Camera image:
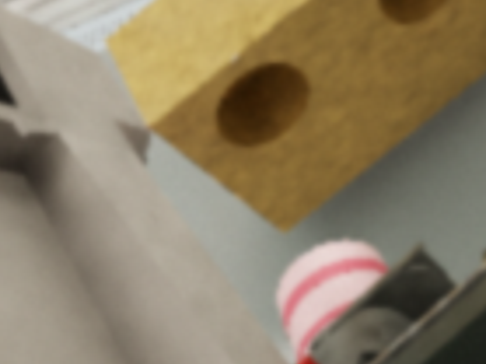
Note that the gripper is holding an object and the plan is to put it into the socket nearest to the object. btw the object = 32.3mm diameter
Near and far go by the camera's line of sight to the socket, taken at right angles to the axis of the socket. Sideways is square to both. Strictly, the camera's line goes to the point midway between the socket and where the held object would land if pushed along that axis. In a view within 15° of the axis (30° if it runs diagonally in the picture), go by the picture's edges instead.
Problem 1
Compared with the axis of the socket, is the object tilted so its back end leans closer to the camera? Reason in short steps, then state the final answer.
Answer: If it were straight, the object would be seen about 63° from end-on
It's seen about 50° from end-on
Its back end leans 63 - 50 = 13° closer to the camera, so its leading end points farther from the camera
Final answer: Yes
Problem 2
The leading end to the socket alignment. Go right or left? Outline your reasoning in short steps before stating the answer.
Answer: Leading end at (329, 279), socket at (264, 106)
Gap along the axis ≈ 75.0 mm
Pushed straight in, it lands at (226, 120)
Its miss has a component of 38.5 px left
Scale that way ≈ 2.74 px/mm
Offset = 38.5 / 2.74 = 14.1 mm
Final answer: Right
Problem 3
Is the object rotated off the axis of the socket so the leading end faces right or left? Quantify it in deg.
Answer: 5° right
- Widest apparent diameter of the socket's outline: 104 px
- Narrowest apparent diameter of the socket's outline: 72 px
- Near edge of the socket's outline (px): (243, 73)
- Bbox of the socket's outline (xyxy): [215, 62, 309, 146]
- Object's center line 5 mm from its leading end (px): (335, 292)
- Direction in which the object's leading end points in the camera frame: [-0.31, -0.52, 0.79]
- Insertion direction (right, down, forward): [-0.48, -0.62, 0.62]
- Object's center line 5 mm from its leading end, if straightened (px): (338, 293)
